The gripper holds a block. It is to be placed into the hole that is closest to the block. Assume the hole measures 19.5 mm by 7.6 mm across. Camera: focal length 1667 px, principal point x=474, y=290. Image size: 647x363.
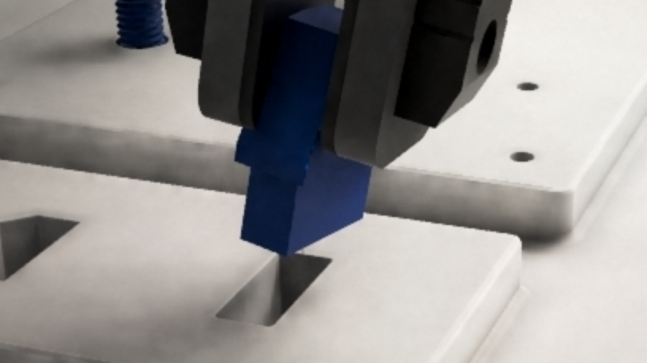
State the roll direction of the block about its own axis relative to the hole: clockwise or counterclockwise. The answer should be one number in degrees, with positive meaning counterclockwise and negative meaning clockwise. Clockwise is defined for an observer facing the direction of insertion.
-9
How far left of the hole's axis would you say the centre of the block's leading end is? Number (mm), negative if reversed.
-3.7
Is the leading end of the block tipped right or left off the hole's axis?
Left
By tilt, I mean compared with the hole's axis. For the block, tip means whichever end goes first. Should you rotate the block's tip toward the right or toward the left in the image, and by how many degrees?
Toward the right, 10°
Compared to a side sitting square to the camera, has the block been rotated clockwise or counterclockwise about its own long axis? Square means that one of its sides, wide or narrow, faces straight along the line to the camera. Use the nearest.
Clockwise
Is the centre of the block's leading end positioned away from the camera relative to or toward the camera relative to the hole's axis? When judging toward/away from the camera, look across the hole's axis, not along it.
Toward
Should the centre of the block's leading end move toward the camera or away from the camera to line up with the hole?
Away
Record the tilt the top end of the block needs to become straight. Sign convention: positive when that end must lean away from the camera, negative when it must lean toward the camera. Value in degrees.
-2°
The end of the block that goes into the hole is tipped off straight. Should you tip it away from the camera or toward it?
away
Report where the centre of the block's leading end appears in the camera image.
x=303, y=227
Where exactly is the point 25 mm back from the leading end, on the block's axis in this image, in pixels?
x=336, y=29
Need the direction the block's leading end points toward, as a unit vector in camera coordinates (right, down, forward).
[-0.19, 0.90, 0.40]
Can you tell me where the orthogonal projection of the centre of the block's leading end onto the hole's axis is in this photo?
x=272, y=222
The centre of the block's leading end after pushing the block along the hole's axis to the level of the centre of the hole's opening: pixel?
x=305, y=291
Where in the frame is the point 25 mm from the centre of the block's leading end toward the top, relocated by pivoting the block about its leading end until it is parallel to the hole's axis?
x=296, y=28
